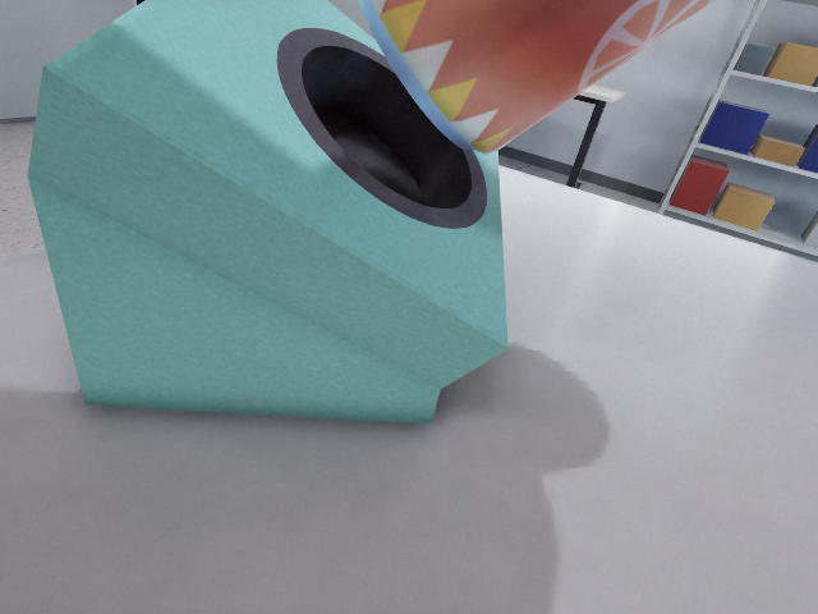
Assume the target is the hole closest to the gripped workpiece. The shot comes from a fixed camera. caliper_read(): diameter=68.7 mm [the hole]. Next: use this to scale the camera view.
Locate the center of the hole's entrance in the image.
[395, 125]

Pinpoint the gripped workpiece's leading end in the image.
[416, 71]

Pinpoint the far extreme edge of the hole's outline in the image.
[419, 93]

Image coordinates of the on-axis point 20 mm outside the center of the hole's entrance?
[433, 77]

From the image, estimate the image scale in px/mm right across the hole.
3.1

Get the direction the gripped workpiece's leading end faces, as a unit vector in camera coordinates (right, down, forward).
[-0.78, 0.45, 0.43]

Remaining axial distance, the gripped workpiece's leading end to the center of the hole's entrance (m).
0.018 m

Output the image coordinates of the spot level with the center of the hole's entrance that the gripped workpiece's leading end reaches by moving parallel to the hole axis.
[383, 115]

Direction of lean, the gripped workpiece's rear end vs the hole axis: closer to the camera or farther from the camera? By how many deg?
farther, 10°

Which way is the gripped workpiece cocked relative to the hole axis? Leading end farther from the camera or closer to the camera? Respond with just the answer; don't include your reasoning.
closer

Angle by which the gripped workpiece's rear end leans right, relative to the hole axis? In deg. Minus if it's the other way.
+13

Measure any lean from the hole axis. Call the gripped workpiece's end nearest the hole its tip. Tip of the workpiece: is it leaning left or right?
Left.
